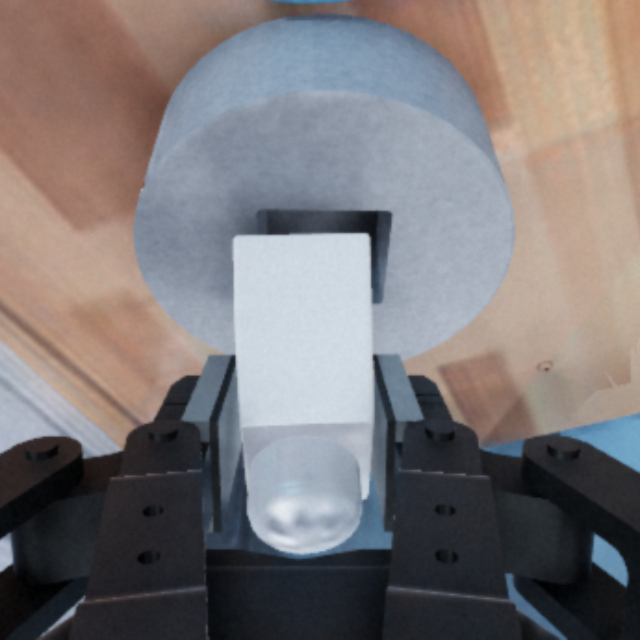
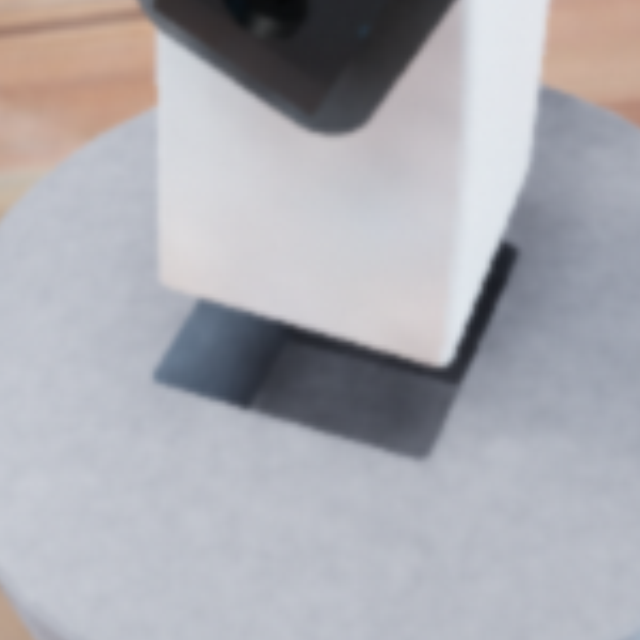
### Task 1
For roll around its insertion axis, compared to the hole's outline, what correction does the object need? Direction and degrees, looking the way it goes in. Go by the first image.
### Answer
Clockwise 2°

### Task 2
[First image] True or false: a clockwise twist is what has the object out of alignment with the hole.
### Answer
False

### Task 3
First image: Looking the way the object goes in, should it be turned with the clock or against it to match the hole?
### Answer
With it

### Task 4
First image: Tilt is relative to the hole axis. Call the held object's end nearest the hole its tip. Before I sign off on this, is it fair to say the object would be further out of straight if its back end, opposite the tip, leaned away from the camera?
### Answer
No

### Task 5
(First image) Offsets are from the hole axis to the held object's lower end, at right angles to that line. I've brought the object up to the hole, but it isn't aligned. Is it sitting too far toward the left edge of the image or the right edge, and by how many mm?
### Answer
The left edge, 5.4 mm

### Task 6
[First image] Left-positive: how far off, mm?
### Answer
5.4 mm
